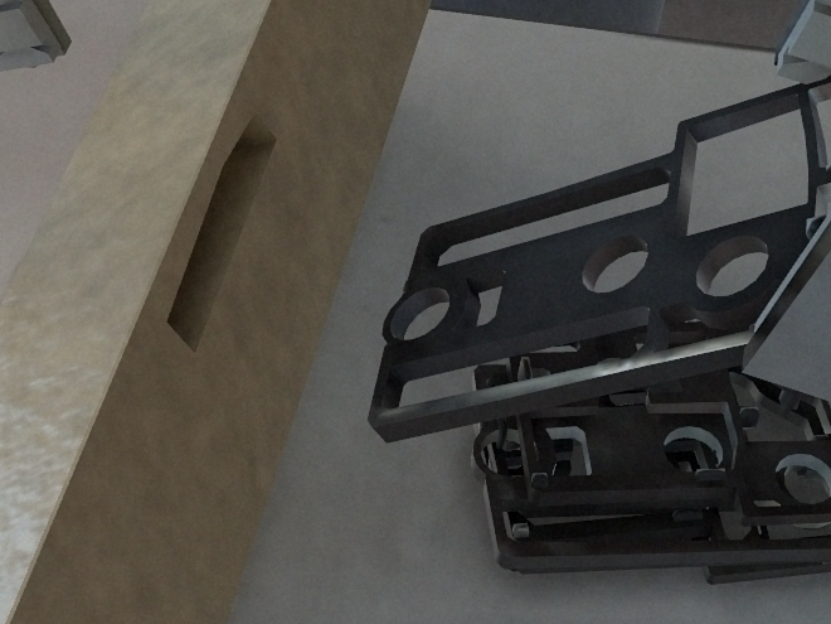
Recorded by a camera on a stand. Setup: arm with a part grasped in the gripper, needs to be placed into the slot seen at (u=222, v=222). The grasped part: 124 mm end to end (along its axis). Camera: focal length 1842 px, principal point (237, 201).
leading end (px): (388, 334)
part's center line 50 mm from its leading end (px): (709, 250)
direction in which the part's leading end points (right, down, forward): [-0.78, 0.26, 0.57]
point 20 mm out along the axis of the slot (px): (339, 191)
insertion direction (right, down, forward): [-0.79, 0.22, 0.57]
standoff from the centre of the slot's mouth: 12.3 mm
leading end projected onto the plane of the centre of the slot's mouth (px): (318, 349)
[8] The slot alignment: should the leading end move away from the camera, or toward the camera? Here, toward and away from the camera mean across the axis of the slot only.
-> toward
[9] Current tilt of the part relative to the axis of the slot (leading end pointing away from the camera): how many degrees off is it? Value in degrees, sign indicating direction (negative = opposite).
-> 0
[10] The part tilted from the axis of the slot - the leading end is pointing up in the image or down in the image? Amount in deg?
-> down, 2°
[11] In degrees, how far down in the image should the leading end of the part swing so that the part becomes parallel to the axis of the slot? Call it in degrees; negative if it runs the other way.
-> -2
